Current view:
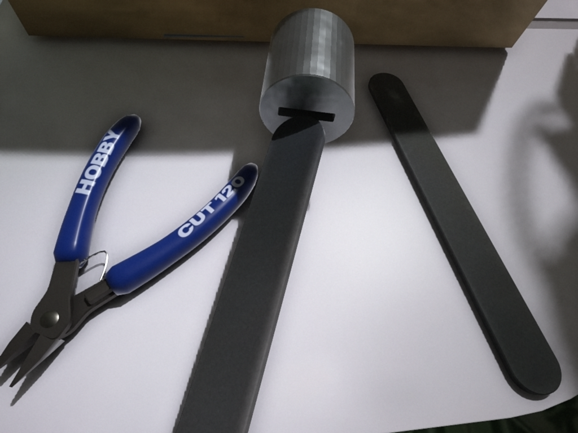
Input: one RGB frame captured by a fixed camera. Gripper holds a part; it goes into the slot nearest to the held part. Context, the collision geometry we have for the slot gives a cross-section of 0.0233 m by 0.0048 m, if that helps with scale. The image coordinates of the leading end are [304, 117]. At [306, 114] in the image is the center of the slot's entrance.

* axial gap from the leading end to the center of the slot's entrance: 0.0013 m
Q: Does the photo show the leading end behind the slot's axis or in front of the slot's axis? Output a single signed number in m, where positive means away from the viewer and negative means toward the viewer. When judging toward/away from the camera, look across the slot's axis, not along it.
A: 0.0005
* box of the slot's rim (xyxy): [277, 106, 335, 122]
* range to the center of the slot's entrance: 15.4 cm
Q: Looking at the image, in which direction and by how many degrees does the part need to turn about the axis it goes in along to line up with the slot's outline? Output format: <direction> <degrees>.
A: clockwise 22.9
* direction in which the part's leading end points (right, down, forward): [0.26, -0.90, 0.34]
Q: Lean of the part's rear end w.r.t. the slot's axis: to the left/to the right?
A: left
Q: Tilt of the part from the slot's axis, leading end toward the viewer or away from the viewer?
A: toward
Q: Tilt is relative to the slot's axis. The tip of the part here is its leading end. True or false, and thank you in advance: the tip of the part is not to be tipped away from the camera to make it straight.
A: False
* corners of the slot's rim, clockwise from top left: [278, 106], [335, 113], [333, 122], [277, 115]
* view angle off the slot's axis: 44.7 deg
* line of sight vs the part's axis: 54.7 deg
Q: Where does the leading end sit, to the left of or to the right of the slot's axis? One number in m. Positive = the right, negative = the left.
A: -0.0007
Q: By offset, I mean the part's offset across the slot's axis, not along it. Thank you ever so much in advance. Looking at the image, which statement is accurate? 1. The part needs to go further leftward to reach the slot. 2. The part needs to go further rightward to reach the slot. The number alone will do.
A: 2
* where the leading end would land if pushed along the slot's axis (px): [304, 115]
